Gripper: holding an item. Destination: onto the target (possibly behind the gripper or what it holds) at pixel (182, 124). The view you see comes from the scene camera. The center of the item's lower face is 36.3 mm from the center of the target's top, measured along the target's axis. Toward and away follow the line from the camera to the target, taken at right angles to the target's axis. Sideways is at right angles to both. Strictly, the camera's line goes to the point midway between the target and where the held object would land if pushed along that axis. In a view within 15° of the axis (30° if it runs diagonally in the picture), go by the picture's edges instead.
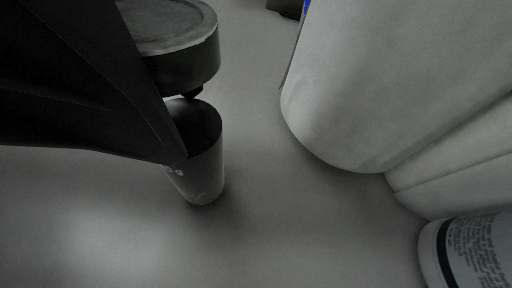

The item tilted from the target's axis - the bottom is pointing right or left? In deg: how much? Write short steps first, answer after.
Bottom at (161, 59)
10 mm back along its center line: (148, 25)
If it were straight, that would be at (149, 26)
The difference has a component of 1.1 px left
At about 3.77 px/mm, that's 1.1 / 3.77 = 0.3 mm
Its top leans asin(0.3 / 10) = 2° that way, so its bottom points right
So: Right, 2°
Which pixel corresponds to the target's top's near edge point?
(194, 157)
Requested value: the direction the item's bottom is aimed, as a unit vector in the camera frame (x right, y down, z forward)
[-0.09, 0.57, 0.82]
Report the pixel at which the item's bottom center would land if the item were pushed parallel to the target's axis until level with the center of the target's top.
(183, 124)
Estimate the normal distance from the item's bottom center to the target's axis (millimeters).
0.4 mm
